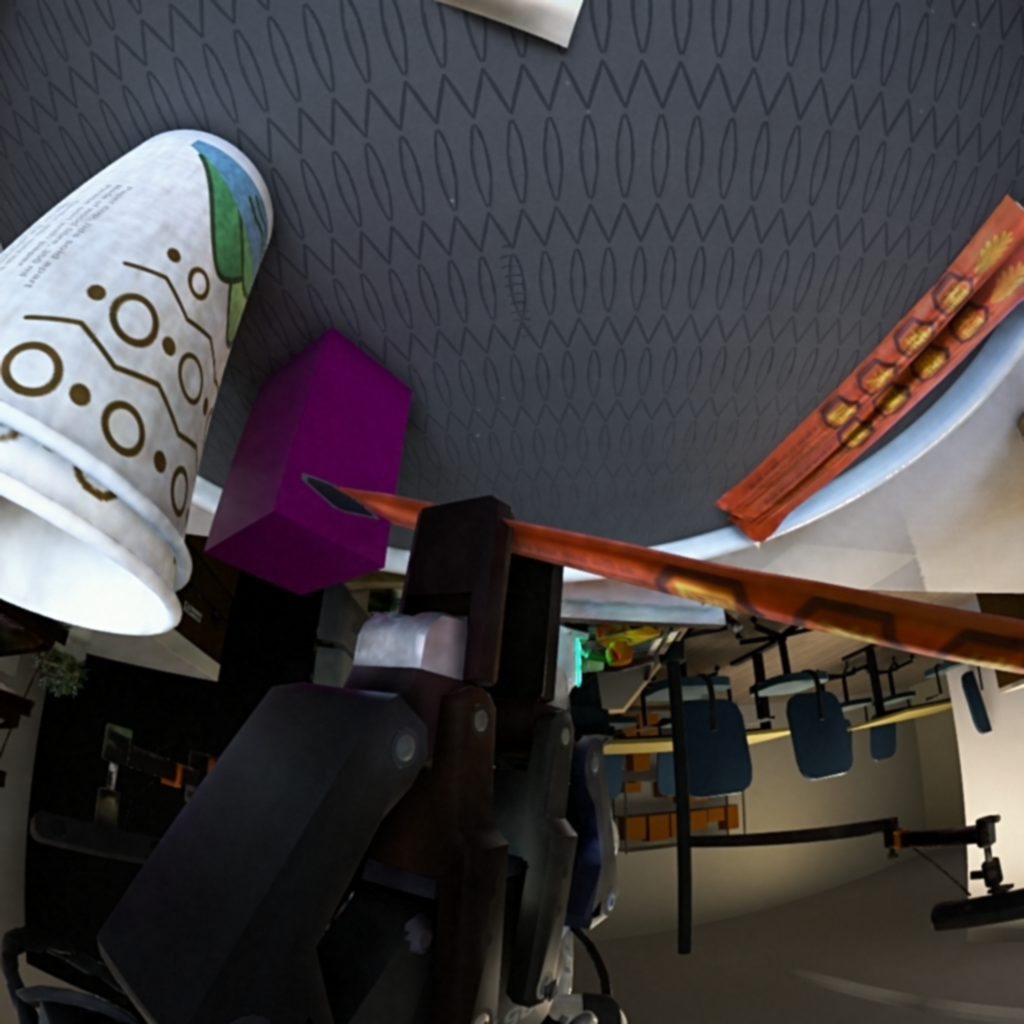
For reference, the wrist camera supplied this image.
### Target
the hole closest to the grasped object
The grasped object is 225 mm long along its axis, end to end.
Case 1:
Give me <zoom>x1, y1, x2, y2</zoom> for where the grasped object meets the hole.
<zoom>170, 140, 620, 590</zoom>
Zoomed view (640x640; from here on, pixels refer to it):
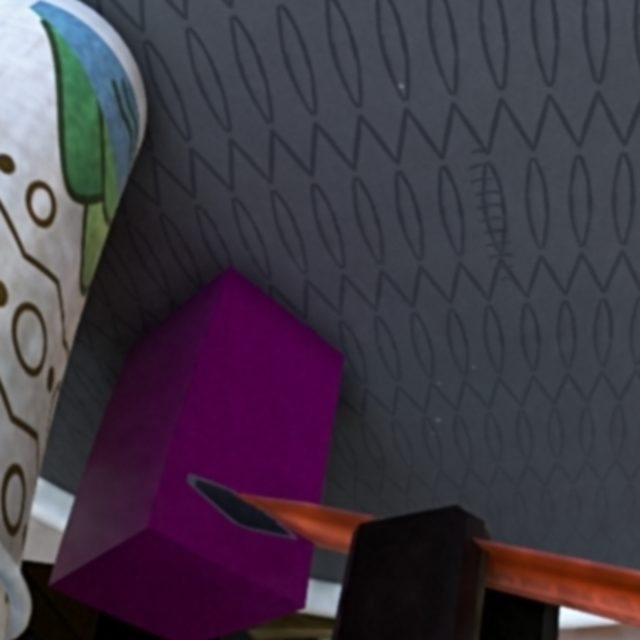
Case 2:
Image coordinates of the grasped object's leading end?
(278, 520)
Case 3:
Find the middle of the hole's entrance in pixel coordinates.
(243, 512)
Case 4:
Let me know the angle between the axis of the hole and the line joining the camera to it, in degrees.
43 degrees
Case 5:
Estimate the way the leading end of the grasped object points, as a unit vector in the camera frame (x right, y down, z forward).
[-0.79, -0.15, 0.60]
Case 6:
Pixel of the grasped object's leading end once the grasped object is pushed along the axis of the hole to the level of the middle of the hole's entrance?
(232, 542)
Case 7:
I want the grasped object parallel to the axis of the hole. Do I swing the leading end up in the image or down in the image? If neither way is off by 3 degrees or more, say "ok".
Down
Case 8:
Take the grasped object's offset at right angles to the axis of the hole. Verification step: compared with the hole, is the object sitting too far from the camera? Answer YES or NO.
NO
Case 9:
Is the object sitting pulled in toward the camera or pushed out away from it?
Pulled in toward the camera, 7.0 mm.
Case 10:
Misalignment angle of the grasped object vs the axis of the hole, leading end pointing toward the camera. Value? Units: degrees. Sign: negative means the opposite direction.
-14
